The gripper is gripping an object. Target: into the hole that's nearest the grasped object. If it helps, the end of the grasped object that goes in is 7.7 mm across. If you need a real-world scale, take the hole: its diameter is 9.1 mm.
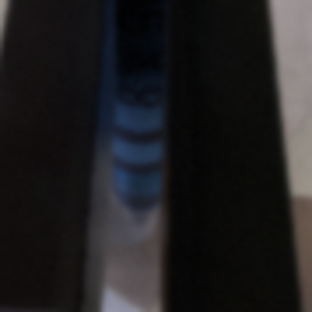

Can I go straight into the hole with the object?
No. Swing the object's tail end 3° right and 11° farther from the camera, pivoting on its leading end. Shift the object 2.3 mm left. Then push it straight in.
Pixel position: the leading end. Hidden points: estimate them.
[139, 216]
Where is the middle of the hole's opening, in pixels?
[120, 213]
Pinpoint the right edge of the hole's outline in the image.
[158, 218]
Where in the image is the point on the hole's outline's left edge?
[83, 208]
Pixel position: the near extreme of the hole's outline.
[117, 245]
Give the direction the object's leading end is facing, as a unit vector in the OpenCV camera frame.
[0.03, 0.62, 0.78]
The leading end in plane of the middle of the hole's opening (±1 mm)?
yes
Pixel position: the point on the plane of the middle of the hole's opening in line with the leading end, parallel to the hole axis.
[139, 217]
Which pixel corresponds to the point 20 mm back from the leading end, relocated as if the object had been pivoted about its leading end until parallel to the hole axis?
[153, 105]
